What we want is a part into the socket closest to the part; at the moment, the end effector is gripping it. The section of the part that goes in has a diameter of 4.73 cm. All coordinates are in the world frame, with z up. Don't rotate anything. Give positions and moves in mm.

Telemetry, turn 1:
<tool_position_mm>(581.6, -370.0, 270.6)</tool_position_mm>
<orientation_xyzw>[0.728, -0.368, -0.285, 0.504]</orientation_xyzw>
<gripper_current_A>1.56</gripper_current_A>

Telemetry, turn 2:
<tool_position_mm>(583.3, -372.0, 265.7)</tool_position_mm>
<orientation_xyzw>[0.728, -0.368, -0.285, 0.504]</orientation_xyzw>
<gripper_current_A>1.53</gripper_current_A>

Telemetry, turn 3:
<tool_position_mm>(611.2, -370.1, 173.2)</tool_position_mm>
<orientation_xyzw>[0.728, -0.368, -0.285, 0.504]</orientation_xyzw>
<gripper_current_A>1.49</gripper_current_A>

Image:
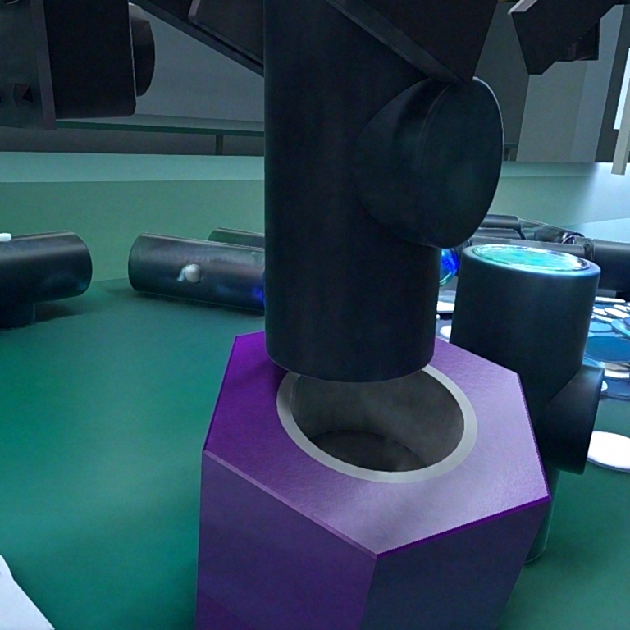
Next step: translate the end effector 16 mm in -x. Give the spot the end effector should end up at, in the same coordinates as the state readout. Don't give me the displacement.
(595.2, -370.1, 173.2)
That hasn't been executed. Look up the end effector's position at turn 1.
(581.6, -370.0, 270.6)
